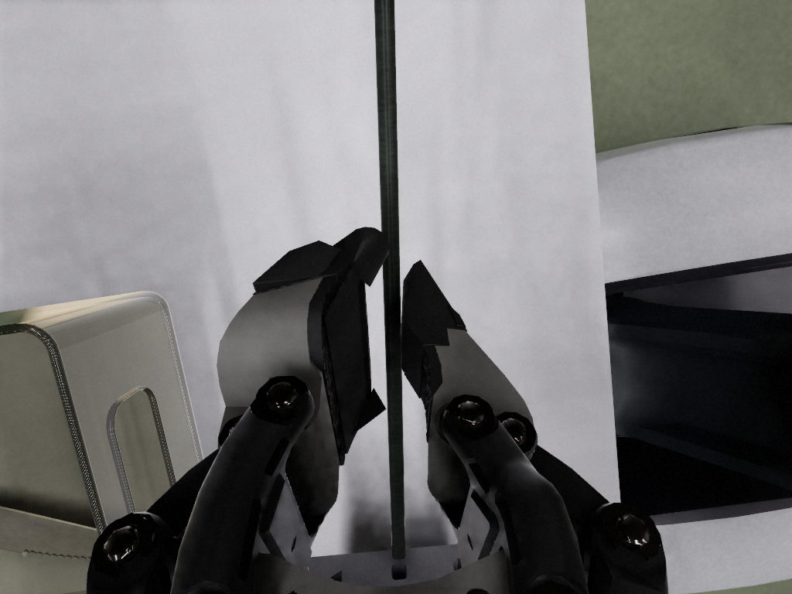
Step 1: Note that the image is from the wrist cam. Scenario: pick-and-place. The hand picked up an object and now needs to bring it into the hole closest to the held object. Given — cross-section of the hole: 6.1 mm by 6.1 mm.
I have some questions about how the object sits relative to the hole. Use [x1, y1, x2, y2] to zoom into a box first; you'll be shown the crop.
[340, 494, 440, 594]
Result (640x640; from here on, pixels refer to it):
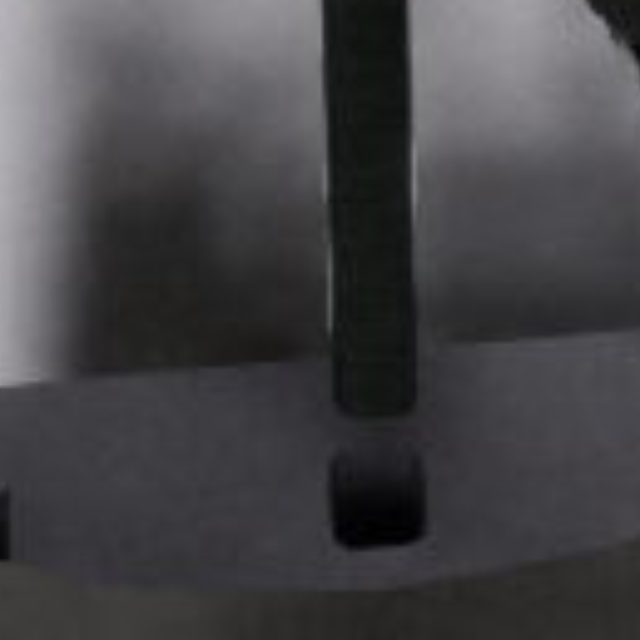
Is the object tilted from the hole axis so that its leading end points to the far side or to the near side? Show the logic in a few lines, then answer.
If it were straight, the object would be seen about 28° from end-on
It's seen about 32° from end-on
Its back end leans 32 - 28 = 4° to the far side, so its leading end points to the near side
=> Near side
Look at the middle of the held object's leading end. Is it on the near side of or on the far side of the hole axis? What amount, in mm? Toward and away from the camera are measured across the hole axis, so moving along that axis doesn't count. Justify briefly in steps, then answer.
Leading end at [375, 386], hole at [377, 496]
Gap along the axis ≈ 0.6 mm
Pushed straight in, it lands at [375, 391]
Its miss has a component of 104.6 px to the far side
Scale that way ≈ 16.22 px/mm
Offset = 104.6 / 16.22 = 6.4 mm
=> 6.4 mm to the far side
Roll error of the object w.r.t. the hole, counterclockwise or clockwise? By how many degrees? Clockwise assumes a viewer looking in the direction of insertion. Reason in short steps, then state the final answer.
Across its leading end, its midline runs from [332, 387] to [417, 385]
Matched to the hole, that would run from [332, 390] to [417, 383]
So it's rolled about 3° clockwise
=> 3 degrees clockwise
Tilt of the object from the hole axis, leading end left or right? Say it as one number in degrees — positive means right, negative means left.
-1
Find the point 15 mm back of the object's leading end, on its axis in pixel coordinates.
[371, 239]
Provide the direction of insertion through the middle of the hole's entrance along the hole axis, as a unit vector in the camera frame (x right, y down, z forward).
[0.03, 0.84, 0.54]
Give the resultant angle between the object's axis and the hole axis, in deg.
4
